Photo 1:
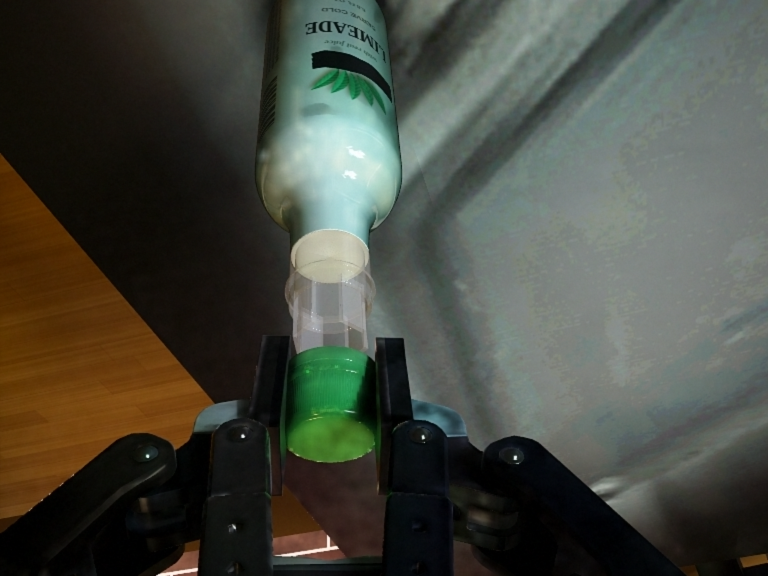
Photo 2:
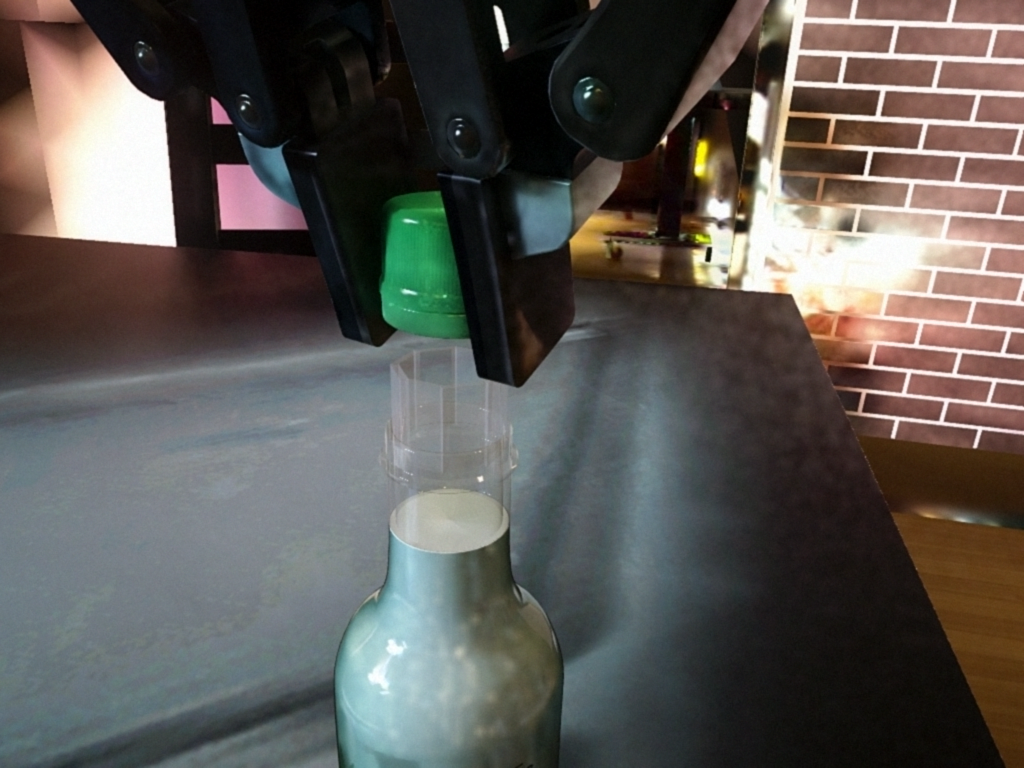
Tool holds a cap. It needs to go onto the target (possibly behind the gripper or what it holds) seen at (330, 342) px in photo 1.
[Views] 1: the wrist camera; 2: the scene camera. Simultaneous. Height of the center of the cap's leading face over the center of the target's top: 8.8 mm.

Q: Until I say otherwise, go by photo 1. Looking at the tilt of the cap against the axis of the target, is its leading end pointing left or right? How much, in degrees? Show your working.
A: Leading end at [331, 373]
10 mm back along its center line: [331, 406]
If it were straight, that would be at [331, 406]
The difference has a component of 0.4 px left
At about 3.96 px/mm, that's 0.4 / 3.96 = 0.1 mm
Its rear end leans asin(0.1 / 10) = 1° that way, so its leading end points right
Answer: 1° right
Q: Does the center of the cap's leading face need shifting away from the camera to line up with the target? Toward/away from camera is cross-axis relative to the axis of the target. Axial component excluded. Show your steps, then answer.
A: Photo 1: leading end at [331, 373], target at [330, 342]
Photo 2: leading end at [455, 316], target at [449, 366]
Let g be the gap along the axis, d the offset away from photo 1's camera, and s the offset to the right in photo 1
s ≈ 0.0 mm
In photo 1 it looks 8.2 mm out along the axis: 0.79 g + 0.61 d = 8.2
In photo 2 it looks 1.1 mm across the axis (right is positive): 0.56 d - 0.83 s = 1.1
Solving: g = 8.9 mm, d = 2.0 mm
Answer: No
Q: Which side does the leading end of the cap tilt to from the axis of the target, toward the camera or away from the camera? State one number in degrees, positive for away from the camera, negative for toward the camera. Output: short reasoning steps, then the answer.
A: If it were straight, the cap would be seen about 55° from end-on
It's seen about 55° from end-on
Its rear end leans 55 - 55 = 0°
Answer: 0
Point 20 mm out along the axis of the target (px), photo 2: [449, 255]
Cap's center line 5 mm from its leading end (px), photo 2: [455, 288]
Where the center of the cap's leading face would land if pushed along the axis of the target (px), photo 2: [455, 362]
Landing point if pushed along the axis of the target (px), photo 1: [331, 347]
